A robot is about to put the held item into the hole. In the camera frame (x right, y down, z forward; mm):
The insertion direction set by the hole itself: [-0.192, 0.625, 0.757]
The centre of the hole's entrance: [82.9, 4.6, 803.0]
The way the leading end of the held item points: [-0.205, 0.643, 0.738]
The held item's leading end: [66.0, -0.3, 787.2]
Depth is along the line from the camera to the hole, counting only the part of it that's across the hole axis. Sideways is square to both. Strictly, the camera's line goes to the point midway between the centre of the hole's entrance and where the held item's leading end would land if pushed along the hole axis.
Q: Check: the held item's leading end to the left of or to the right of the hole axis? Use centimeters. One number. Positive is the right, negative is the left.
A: -1.6

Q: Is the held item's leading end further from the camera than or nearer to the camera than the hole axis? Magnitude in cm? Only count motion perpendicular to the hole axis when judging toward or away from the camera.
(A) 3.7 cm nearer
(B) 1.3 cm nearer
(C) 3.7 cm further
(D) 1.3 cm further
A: B

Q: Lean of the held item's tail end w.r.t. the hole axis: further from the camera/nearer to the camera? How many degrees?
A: 1.6 degrees further
